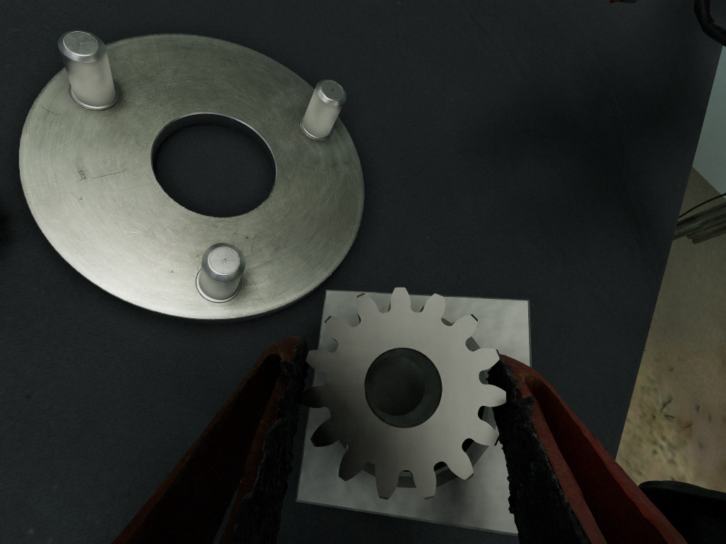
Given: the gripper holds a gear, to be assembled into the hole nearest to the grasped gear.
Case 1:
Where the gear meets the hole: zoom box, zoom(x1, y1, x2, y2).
zoom(240, 230, 550, 540)
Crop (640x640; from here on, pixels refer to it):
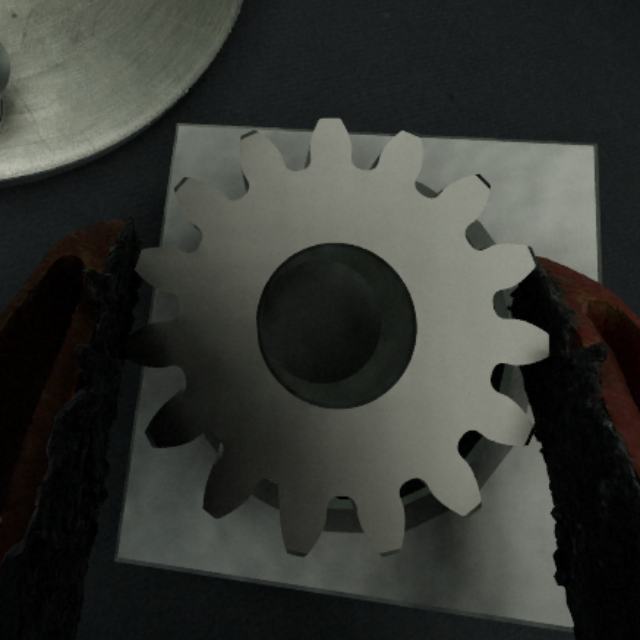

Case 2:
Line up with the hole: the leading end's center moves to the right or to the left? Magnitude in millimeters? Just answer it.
right, 3 mm

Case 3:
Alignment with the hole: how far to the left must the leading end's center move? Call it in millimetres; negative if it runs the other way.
-3

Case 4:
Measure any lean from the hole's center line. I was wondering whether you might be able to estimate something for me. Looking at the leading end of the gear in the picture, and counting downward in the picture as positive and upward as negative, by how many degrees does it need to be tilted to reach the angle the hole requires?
+6.9°

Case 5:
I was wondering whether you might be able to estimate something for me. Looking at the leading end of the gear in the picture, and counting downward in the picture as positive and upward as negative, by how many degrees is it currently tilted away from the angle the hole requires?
-6.9°

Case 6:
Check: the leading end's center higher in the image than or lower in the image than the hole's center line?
higher

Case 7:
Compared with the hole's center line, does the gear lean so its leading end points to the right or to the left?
left

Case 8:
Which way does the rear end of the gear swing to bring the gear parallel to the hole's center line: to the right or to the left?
left
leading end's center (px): (321, 320)
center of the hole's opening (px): (353, 339)
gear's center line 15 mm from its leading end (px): (329, 322)
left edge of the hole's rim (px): (202, 341)
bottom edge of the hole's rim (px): (360, 511)
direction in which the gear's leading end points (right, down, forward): [0.02, 0.25, 0.97]
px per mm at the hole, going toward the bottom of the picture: 7.3
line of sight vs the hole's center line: 6.1°

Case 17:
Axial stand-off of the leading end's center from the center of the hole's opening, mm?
Hard to tell from nearly end-on: probably 11 to 25 mm. A side view would help.
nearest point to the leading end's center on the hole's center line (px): (345, 328)
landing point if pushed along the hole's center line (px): (331, 331)
